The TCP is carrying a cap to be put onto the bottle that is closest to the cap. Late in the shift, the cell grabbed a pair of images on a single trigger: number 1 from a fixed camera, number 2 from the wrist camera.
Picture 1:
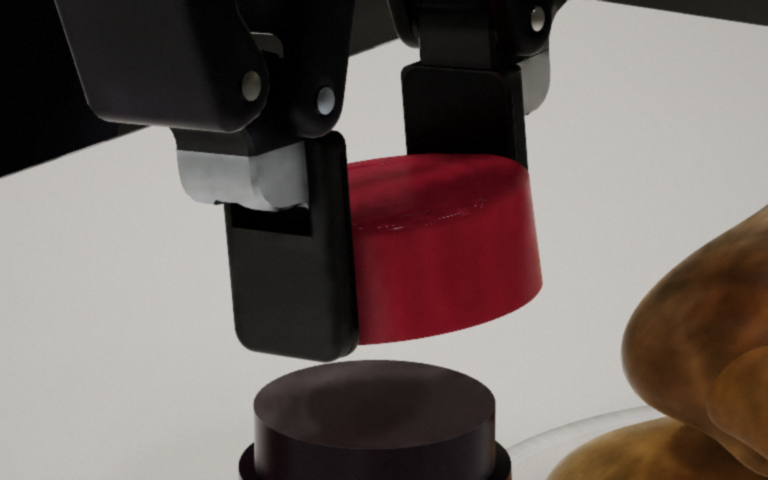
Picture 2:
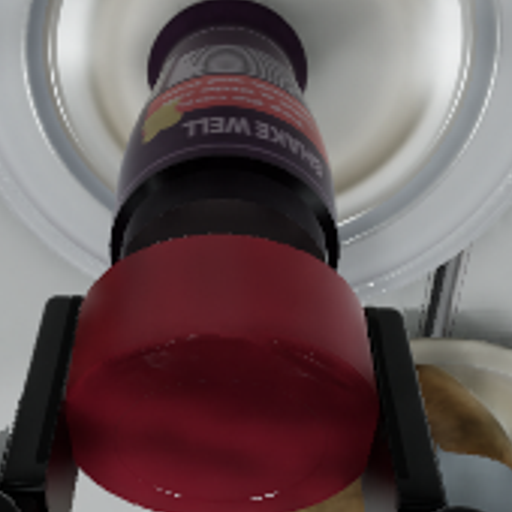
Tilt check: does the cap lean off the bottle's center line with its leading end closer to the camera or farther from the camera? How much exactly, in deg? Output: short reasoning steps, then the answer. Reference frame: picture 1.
If it were straight, the cap would be seen about 70° from end-on
It's seen about 75° from end-on
Its back end leans 75 - 70 = 5° farther from the camera, so its leading end points closer to the camera
So: closer, 5°
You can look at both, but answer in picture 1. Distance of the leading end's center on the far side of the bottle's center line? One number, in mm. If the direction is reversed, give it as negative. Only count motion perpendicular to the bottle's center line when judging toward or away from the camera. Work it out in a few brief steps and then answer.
Picture 1: leading end at (398,302), bottle at (374,402)
Picture 2: leading end at (220,337), bottle at (223,290)
Let g be the gap along the axis, d the offset away from picture 1's camera, and s the offset to the right in picture 1
s ≈ 4.3 mm
In picture 1 it looks 17.0 mm out along the axis: 0.93 g + 0.37 d = 17.0
In picture 2 it looks -0.3 mm across the axis (right is positive): -0.81 d - 0.58 s = -0.3
Solving: g = 19.4 mm, d = -2.7 mm
So: -2.7
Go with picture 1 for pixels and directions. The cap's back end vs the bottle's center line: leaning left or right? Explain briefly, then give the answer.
Leading end at (398,302)
20 mm back along its center line: (382,189)
If it were straight, that would be at (398,190)
The difference has a component of 15.2 px left
At about 5.93 px/mm, that's 15.2 / 5.93 = 2.6 mm
Its back end leans asin(2.6 / 20) = 7° that way, so its leading end points right
So: left
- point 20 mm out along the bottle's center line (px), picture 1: (373,293)
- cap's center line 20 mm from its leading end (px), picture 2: (220,439)
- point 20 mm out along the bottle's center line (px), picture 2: (222,362)
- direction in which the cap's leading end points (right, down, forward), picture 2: [0.03, -0.63, 0.78]
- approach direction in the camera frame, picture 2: [0.04, -0.51, 0.86]
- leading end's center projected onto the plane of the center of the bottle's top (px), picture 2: (222,269)
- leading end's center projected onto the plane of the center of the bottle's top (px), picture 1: (399,408)
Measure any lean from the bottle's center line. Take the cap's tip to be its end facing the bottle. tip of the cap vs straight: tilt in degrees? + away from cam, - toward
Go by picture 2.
-9°
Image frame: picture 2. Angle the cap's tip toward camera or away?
away
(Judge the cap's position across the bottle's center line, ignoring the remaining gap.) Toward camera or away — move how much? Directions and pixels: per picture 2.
5.0 mm away from the camera.
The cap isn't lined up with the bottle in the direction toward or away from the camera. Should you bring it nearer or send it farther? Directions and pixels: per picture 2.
Farther
